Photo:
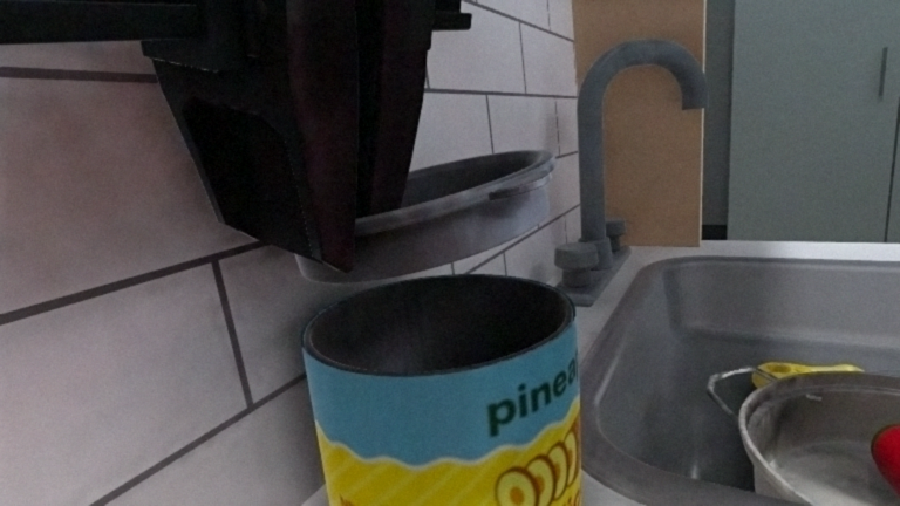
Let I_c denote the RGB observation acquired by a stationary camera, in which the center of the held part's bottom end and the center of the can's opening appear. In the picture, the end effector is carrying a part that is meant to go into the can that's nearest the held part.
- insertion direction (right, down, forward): [0.10, 0.97, 0.23]
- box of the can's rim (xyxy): [310, 276, 565, 371]
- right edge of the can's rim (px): (562,298)
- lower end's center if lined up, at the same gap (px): (429,236)
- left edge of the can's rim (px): (311,326)
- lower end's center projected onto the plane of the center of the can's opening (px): (433,308)
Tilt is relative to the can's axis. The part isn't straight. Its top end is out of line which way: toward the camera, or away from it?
toward
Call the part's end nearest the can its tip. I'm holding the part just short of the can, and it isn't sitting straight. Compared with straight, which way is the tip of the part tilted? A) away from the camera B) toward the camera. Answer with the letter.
A
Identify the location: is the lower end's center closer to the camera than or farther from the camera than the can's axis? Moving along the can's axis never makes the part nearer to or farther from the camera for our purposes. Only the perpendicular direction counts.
farther
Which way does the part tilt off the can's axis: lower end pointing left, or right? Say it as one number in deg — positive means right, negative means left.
8
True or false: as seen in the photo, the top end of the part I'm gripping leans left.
True
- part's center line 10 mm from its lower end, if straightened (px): (420,192)
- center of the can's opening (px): (438,312)
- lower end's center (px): (425,234)
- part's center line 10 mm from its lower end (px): (414,193)
